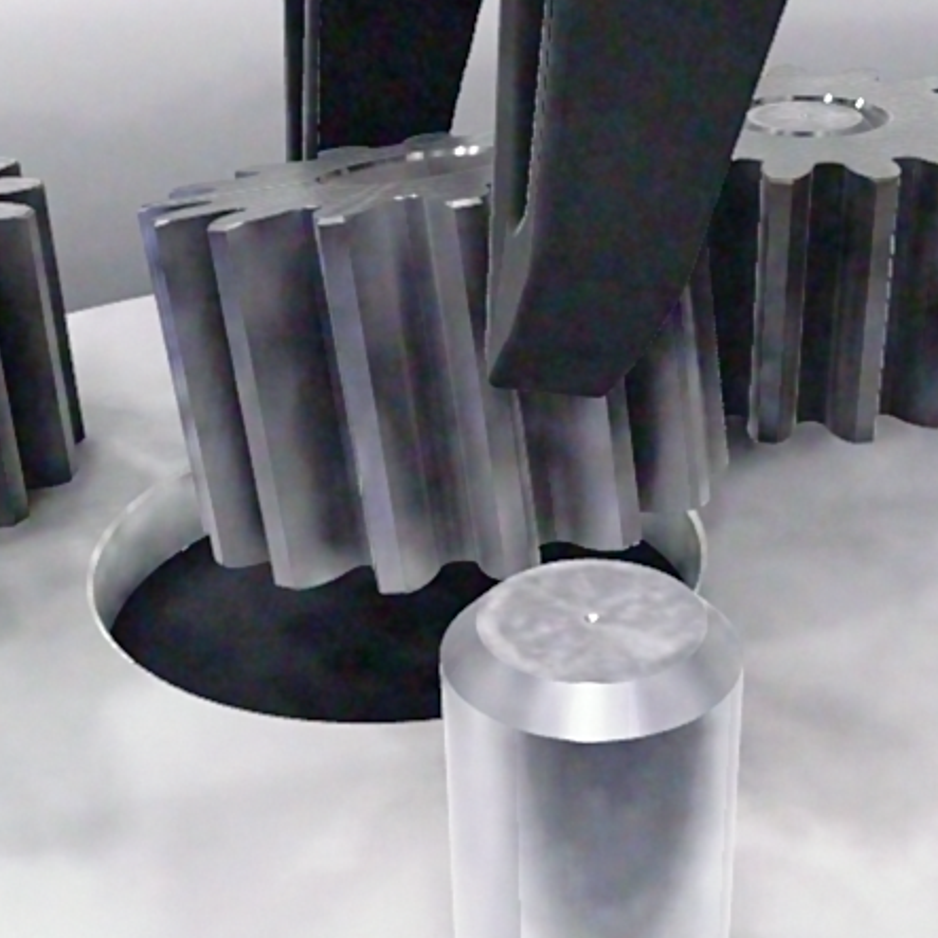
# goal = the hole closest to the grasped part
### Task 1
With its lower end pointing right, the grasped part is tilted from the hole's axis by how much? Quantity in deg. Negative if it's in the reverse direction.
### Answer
6
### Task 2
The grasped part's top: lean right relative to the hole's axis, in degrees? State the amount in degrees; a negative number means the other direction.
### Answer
-6
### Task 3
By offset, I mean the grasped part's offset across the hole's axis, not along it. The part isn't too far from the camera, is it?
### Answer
No, it isn't.
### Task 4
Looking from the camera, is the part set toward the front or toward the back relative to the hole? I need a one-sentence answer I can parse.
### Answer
It is set toward the front.
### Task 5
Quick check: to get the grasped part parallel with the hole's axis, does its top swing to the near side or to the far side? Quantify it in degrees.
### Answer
Near side, 9°
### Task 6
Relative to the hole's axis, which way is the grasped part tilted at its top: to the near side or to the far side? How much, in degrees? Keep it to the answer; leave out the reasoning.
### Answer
Far side, 9°
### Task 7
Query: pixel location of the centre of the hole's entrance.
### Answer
(398, 543)
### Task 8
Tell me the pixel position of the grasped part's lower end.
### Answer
(464, 490)
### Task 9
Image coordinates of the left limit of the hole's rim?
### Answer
(93, 559)
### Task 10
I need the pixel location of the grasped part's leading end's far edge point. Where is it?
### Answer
(459, 417)
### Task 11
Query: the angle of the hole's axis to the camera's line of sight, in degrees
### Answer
61°
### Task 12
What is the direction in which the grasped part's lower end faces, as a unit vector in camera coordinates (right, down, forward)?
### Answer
[0.13, 0.93, 0.33]
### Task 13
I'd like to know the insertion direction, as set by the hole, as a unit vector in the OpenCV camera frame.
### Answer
[0.03, 0.88, 0.47]
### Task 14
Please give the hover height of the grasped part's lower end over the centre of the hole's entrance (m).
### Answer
0.0053 m
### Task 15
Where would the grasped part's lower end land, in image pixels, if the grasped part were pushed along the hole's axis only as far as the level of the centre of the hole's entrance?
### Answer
(467, 547)
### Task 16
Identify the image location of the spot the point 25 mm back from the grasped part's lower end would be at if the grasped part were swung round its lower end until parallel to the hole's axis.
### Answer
(452, 189)
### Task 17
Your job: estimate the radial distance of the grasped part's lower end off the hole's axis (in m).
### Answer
0.0058 m
